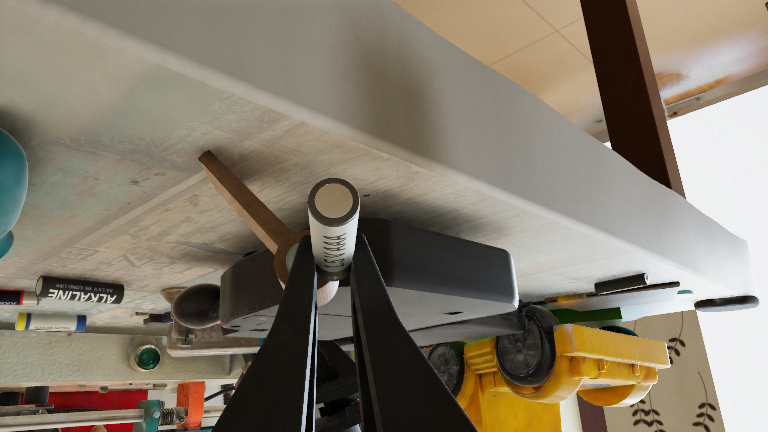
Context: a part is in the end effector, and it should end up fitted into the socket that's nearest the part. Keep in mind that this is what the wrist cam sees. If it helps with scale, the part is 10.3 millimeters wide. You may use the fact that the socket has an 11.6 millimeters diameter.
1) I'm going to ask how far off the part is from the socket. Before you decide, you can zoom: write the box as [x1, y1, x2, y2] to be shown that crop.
[230, 220, 390, 380]
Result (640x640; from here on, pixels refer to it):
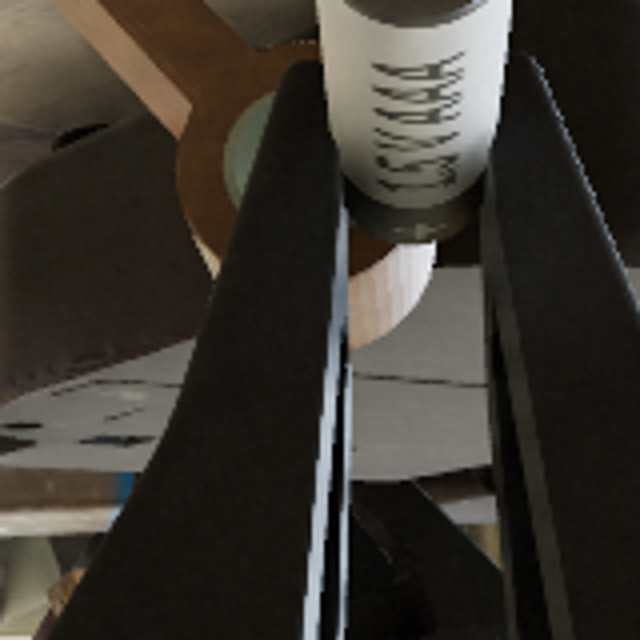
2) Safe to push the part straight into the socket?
Not yet. Swing the part's tail end 3° toward the bottom of the picture, pivoting on its leading end. Move the part 9.6 mm left and 9.7 mm toward the top of the picture. Then push it straight in.
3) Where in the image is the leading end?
(413, 180)
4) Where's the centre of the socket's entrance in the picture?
(305, 162)
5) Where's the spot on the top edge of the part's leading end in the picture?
(415, 109)
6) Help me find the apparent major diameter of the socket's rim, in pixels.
142
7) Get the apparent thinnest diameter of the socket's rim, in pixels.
135
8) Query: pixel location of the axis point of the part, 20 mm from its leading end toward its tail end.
(413, 82)
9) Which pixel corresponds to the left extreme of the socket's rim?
(234, 160)
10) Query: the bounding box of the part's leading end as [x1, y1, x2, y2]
[338, 109, 487, 252]
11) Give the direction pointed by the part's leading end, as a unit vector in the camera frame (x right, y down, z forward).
[-0.09, 0.37, 0.93]
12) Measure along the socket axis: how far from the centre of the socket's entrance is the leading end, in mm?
Unclear from nearly end-on: about 20 to 39 mm. A side view would help.
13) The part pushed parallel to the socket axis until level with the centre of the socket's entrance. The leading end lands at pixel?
(417, 280)
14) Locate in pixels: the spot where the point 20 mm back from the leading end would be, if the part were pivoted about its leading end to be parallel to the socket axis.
(409, 98)
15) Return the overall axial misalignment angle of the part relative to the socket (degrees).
3
